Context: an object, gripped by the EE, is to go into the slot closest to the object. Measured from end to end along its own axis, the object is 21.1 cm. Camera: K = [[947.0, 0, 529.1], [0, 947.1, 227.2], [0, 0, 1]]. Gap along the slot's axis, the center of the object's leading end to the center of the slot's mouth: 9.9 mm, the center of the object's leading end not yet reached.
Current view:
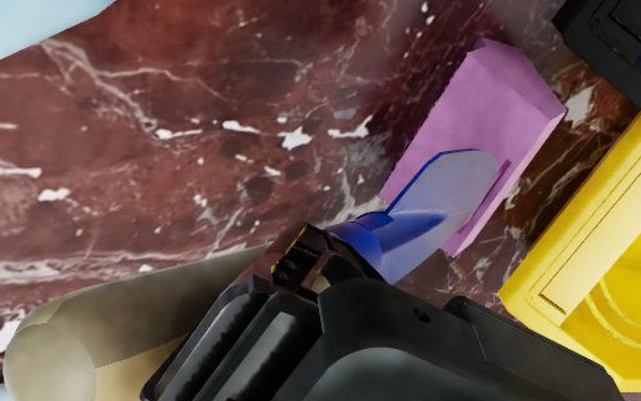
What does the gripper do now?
Swing the object's back end 5° left and 11° down in the image, pivoting on its leading end. Move the object 1 mm left and 2 mm up in the image. Then push it straight in.
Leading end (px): x=473, y=209
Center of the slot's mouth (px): x=482, y=196
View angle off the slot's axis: 28°
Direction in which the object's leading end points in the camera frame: [0.25, -0.11, 0.96]
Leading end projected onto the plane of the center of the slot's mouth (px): x=483, y=201
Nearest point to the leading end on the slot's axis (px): x=471, y=204
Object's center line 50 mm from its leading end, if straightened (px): x=409, y=254
